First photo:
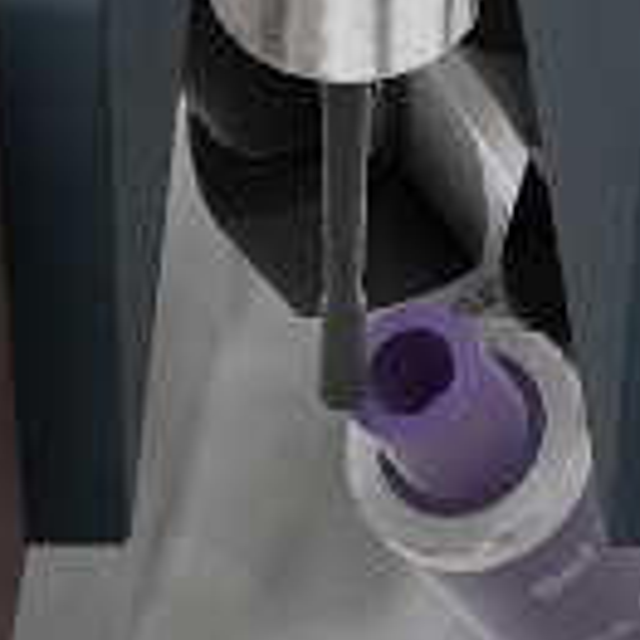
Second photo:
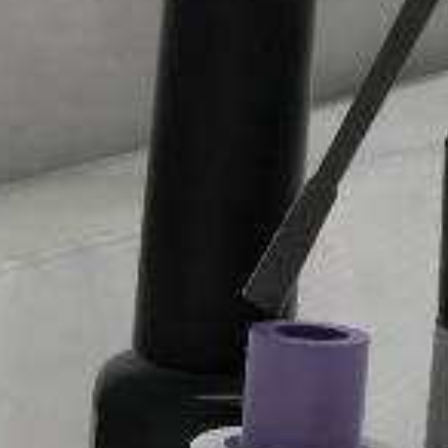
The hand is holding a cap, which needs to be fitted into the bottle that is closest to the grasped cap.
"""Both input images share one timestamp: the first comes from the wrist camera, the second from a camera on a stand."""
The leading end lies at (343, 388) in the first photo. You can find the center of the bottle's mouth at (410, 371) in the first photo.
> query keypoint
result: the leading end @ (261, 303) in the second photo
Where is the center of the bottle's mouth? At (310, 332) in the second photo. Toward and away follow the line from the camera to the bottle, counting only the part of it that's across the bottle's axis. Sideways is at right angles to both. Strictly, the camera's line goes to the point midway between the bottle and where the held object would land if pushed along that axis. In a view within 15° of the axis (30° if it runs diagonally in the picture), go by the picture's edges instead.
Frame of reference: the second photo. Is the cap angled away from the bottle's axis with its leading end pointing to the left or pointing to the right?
Left

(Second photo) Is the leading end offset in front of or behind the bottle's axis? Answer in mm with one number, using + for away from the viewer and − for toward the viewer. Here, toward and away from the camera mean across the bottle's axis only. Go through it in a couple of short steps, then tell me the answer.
The second photo: leading end at (261, 303), bottle at (310, 332)
The first photo: leading end at (343, 388), bottle at (410, 371)
Let g be the gap along the axis, d the offset away from the second photo's camera, and s the offset to the right in the second photo
s ≈ -4.7 mm
In the second photo it looks 2.3 mm out along the axis: 0.98 g + 0.19 d = 2.3
In the first photo it looks 2.3 mm out along the axis: 0.55 g + 0.76 d - 0.34 s = 2.3
Solving: g = 2.5 mm, d = -0.9 mm
Answer: -0.9

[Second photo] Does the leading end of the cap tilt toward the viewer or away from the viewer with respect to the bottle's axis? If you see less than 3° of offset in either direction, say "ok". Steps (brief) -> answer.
If it were straight, the cap would be seen about 79° from end-on
It's seen about 79° from end-on
Its upper end leans 79 - 79 = 0°
Answer: ok
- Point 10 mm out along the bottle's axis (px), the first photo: (360, 311)
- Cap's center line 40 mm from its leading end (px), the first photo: (345, 55)
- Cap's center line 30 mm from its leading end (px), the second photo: (414, 15)
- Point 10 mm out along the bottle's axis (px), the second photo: (318, 225)
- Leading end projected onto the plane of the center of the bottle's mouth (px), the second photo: (258, 330)
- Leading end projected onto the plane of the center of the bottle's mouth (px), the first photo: (355, 402)
